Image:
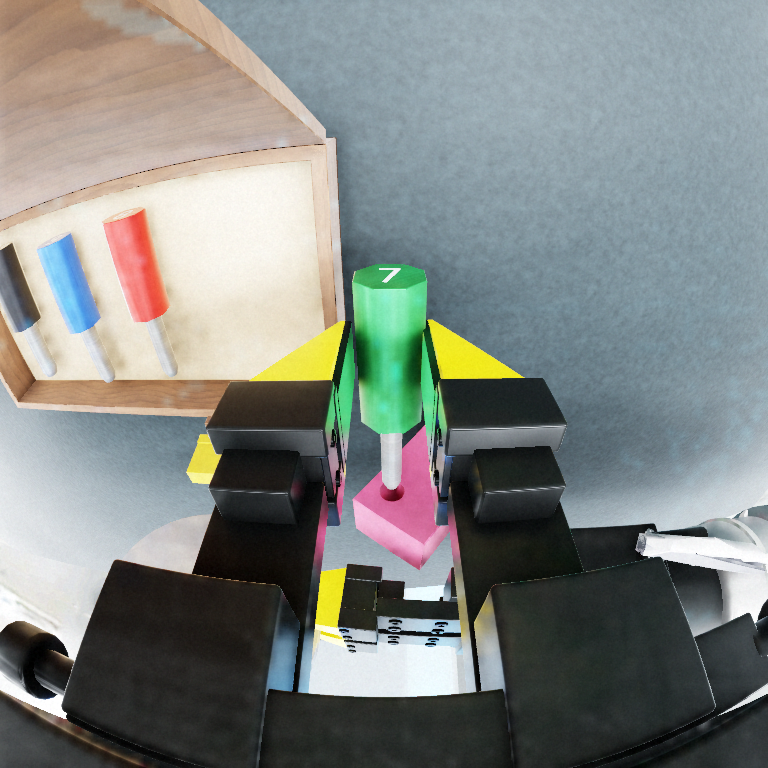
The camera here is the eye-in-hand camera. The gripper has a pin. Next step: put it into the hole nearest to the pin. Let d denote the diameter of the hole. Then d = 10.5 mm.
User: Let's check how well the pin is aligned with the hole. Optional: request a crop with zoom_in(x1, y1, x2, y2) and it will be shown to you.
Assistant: zoom_in(310, 410, 470, 570)
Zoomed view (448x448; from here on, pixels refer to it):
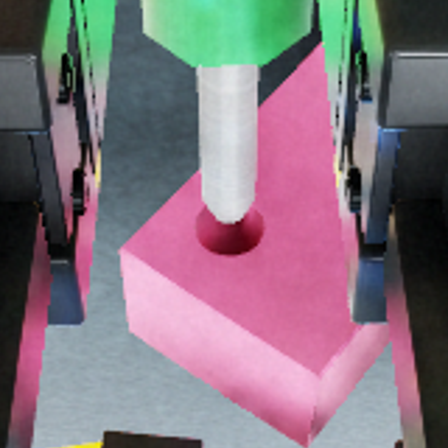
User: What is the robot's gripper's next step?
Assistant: Tilt the pin's back end 4° closer to the camera, pivoting on its leading end. Move the pin 8.9 mm farther from the camera. Then guide it straight in.
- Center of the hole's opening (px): (229, 227)
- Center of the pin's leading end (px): (229, 211)
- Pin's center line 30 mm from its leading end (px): (227, 45)
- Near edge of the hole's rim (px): (228, 256)
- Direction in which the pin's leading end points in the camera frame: [0.02, 0.81, 0.59]
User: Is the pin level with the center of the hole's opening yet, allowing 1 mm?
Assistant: No
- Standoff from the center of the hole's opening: 16.9 mm
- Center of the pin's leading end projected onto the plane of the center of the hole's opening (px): (227, 277)
